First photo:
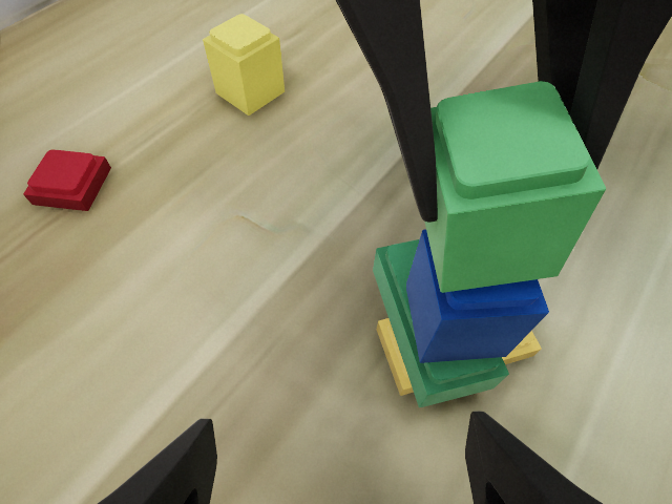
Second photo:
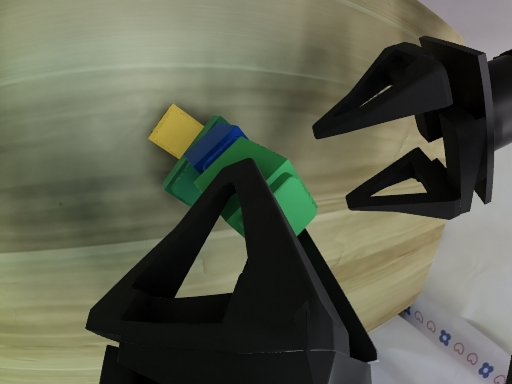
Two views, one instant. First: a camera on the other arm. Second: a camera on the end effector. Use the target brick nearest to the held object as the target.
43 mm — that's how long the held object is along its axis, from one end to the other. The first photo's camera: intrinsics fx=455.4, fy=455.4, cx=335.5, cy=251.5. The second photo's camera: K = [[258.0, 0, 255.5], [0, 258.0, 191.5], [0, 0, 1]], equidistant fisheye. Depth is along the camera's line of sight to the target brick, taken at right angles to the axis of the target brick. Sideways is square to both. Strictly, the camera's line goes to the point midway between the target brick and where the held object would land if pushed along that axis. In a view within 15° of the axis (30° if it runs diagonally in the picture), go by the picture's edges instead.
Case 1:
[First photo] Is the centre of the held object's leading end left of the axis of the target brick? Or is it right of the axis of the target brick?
Left
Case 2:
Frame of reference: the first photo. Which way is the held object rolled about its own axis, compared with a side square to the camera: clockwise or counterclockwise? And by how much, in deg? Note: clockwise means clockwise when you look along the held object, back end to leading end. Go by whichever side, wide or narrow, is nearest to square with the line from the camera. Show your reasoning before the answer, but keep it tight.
Across its leading end, its midline runs from (429, 246) to (539, 229)
Square to the camera, that would run from (430, 227) to (542, 249)
So it's rolled about 24° counterclockwise
So: Counterclockwise, 24°
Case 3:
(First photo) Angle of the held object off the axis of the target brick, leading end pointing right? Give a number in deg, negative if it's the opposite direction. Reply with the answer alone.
7
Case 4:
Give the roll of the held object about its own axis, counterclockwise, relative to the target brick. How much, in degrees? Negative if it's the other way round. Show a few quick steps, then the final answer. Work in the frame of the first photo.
Across its leading end, its midline runs from (429, 246) to (539, 229)
Matched to the target brick, that would run from (429, 245) to (539, 229)
So it's rolled about 0°
So: 0
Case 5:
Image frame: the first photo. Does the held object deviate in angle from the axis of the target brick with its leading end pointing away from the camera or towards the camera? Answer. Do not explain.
Away
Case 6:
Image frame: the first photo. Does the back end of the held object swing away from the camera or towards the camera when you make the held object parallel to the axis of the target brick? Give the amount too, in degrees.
Away, 6°
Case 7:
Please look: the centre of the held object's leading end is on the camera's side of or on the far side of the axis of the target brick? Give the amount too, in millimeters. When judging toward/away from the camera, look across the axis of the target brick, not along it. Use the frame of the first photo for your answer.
Far side, 3.1 mm
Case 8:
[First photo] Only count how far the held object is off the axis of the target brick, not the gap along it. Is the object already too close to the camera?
No
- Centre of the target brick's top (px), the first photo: (487, 260)
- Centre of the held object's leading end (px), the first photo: (484, 237)
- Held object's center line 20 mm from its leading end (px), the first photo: (493, 195)
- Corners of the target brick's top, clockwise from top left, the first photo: (434, 226), (518, 221), (545, 298), (452, 304)
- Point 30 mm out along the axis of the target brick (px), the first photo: (523, 196)
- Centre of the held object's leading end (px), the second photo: (235, 178)
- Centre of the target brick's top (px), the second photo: (237, 168)
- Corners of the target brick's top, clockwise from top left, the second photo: (201, 168), (240, 132), (269, 168), (234, 202)
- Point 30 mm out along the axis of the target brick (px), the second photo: (260, 183)
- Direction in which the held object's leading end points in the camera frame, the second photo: [-0.50, -0.40, 0.77]
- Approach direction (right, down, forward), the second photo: [-0.40, -0.30, 0.87]
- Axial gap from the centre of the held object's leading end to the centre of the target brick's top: 5.1 mm
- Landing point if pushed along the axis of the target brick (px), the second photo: (232, 176)
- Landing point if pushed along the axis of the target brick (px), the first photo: (479, 247)
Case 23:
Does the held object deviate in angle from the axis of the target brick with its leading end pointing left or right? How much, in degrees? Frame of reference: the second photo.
Left, 7°
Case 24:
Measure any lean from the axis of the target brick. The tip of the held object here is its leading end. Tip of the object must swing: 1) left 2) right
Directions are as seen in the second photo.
2
